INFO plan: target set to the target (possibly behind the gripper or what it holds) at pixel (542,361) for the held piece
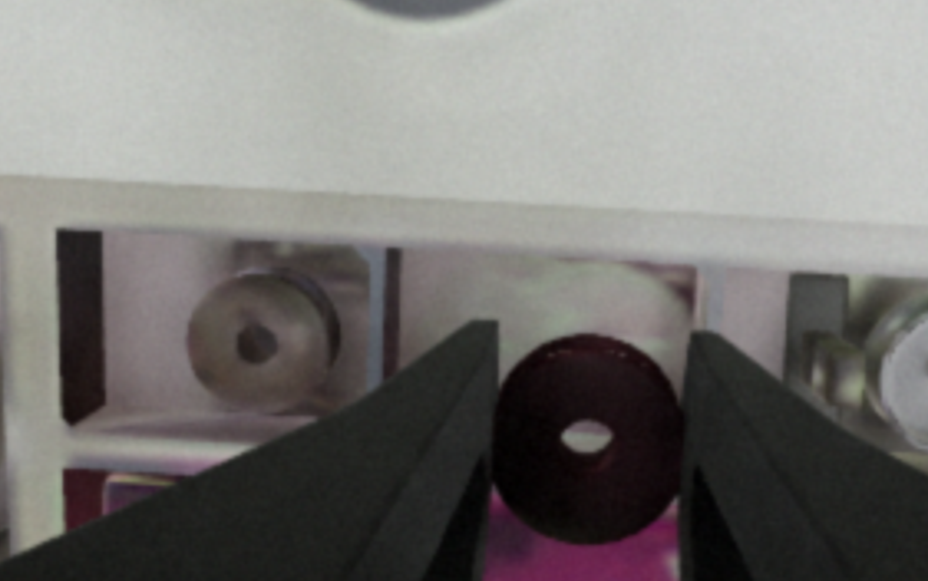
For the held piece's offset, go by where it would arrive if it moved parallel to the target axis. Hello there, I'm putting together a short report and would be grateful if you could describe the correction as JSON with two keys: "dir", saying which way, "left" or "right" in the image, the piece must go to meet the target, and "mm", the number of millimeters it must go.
{"dir": "left", "mm": 5.6}
